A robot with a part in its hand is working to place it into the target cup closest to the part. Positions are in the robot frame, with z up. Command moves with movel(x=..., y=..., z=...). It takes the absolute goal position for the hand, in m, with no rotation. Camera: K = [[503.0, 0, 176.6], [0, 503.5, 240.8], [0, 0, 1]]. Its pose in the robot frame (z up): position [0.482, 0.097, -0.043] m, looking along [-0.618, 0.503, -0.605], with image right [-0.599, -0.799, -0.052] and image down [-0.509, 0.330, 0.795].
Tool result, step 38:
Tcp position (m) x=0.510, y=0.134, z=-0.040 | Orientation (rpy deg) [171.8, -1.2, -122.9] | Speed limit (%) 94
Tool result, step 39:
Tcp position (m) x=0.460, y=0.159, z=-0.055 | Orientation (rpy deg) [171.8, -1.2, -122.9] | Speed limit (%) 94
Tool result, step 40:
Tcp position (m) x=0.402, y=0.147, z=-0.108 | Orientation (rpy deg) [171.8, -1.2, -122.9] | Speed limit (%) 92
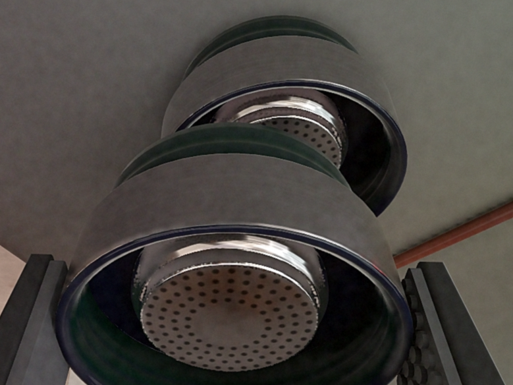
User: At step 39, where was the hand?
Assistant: x=0.460, y=0.159, z=-0.055
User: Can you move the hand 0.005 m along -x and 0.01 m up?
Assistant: movel(x=0.397, y=0.147, z=-0.098)
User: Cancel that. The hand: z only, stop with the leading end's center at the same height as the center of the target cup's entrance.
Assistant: movel(x=0.402, y=0.147, z=-0.129)
